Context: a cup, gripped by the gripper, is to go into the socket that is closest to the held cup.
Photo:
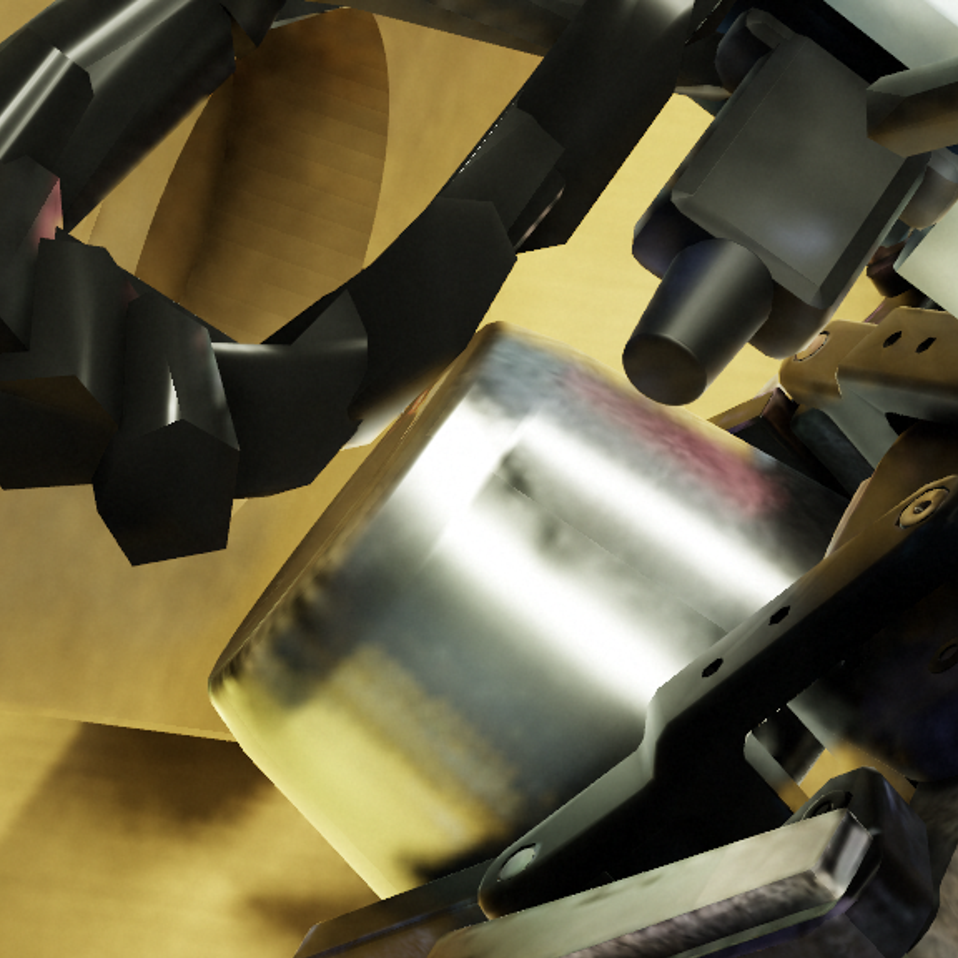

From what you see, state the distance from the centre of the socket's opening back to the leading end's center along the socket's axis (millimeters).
14.3 mm

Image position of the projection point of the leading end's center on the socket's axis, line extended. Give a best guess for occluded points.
[367, 315]

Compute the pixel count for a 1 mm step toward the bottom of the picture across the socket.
8.7

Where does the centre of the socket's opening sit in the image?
[256, 275]

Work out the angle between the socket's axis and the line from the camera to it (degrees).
69 degrees

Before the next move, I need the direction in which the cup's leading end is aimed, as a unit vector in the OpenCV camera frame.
[-0.78, -0.61, -0.14]

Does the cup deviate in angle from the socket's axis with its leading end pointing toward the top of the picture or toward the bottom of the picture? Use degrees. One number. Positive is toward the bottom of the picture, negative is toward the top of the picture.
-18

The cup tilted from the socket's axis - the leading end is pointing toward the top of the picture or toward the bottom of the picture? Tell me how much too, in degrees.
Up, 18 degrees

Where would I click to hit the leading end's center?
[346, 500]

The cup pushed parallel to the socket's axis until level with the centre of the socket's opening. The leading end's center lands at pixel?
[239, 461]

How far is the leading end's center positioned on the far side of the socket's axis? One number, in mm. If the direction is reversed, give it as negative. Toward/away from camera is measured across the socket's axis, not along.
15.6

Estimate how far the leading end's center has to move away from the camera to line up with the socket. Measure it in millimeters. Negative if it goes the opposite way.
-15.6

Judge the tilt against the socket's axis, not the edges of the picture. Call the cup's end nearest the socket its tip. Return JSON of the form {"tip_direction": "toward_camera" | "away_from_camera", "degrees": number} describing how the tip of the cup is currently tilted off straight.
{"tip_direction": "toward_camera", "degrees": 21}

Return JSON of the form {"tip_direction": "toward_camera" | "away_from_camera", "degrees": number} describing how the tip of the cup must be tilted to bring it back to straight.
{"tip_direction": "away_from_camera", "degrees": 21}
